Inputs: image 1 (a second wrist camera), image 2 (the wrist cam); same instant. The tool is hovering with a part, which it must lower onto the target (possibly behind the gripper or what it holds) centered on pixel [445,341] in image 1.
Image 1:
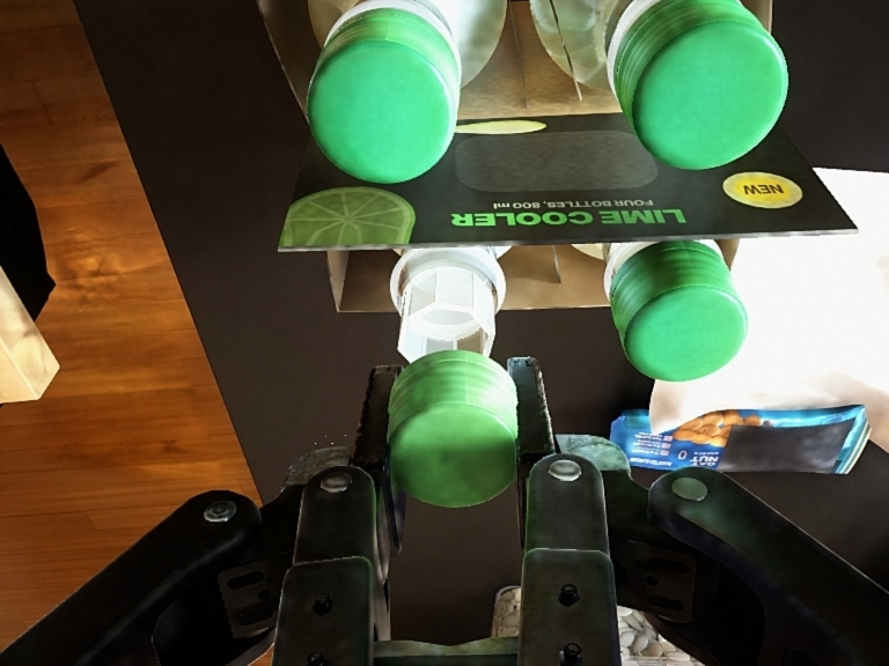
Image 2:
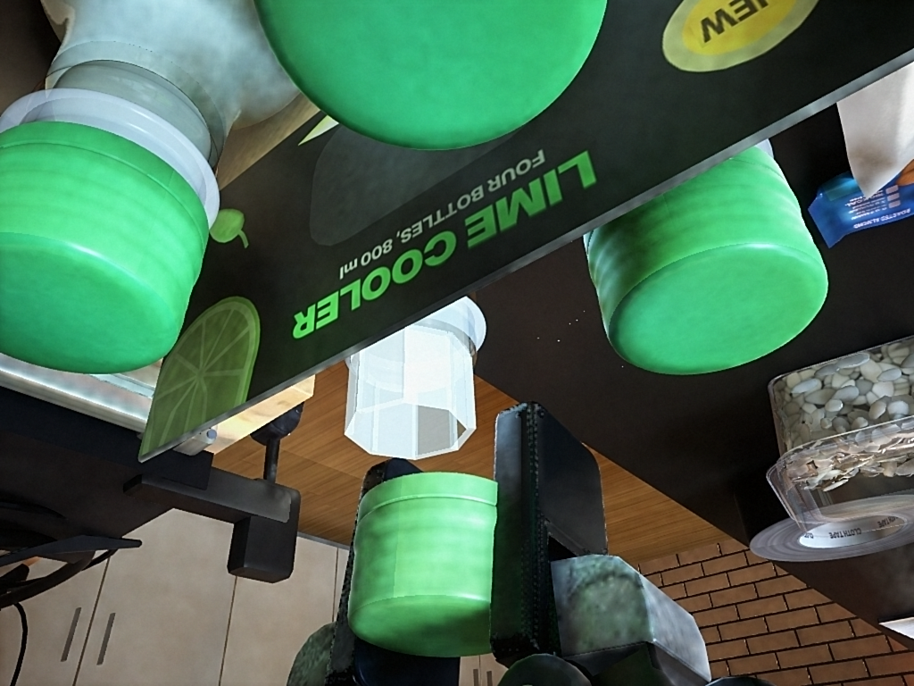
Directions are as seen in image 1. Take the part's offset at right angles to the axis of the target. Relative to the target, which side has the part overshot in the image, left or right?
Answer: Right
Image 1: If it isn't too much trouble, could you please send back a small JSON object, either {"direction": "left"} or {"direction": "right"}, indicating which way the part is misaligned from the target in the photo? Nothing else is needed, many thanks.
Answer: {"direction": "right"}
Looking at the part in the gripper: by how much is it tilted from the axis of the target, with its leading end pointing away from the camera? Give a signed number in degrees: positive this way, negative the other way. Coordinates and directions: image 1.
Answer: 6.4
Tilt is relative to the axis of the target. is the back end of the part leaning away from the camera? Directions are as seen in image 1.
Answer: no
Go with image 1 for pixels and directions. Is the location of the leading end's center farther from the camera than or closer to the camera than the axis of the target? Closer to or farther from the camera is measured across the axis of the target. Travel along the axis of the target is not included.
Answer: Farther
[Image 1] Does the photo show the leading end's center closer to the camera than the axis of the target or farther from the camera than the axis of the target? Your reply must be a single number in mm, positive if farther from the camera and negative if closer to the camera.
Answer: 6
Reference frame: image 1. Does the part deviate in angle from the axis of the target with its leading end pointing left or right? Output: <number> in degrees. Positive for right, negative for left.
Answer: -0.2
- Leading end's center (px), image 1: (454, 403)
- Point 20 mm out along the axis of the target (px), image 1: (443, 407)
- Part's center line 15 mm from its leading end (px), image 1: (453, 451)
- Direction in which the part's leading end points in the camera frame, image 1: [0.02, -0.52, 0.86]
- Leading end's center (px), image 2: (444, 514)
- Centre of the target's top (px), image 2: (409, 431)
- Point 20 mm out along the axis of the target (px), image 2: (408, 558)
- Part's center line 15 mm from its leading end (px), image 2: (440, 615)
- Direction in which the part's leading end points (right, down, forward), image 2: [0.02, -0.75, 0.66]
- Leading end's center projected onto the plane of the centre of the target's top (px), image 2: (442, 441)
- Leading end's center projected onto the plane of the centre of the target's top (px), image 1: (454, 364)
